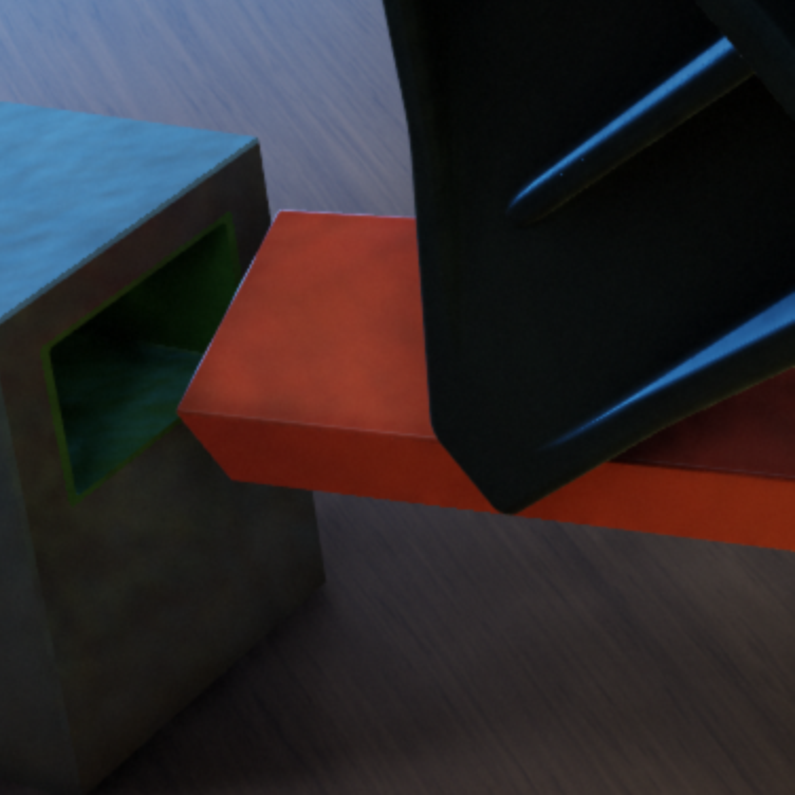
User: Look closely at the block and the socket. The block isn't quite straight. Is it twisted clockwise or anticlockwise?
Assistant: anticlockwise
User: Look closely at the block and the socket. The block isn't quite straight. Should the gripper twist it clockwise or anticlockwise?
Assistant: clockwise
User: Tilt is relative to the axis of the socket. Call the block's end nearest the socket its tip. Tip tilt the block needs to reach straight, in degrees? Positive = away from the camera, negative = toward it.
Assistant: -3°
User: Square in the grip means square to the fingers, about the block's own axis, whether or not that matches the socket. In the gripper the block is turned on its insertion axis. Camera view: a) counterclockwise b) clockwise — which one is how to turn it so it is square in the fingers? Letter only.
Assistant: b
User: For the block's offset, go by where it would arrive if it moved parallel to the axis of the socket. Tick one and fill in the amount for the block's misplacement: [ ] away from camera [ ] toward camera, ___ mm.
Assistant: Away from camera, 5 mm
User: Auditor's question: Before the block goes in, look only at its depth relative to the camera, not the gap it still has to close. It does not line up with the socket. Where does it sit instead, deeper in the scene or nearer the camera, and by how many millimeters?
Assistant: Deeper in the scene, 5 mm
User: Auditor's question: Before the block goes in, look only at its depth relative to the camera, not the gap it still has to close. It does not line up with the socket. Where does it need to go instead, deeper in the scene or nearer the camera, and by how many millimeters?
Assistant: Nearer the camera, 5 mm
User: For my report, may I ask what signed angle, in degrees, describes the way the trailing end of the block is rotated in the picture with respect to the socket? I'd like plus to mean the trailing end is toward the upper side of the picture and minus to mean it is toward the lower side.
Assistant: +4°
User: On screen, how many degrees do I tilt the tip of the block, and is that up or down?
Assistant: 4°, up
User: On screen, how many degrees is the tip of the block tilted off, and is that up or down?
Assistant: 4°, down
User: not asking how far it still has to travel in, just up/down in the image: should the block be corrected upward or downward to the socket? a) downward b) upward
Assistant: a
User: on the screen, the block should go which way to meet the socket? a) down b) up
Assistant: a
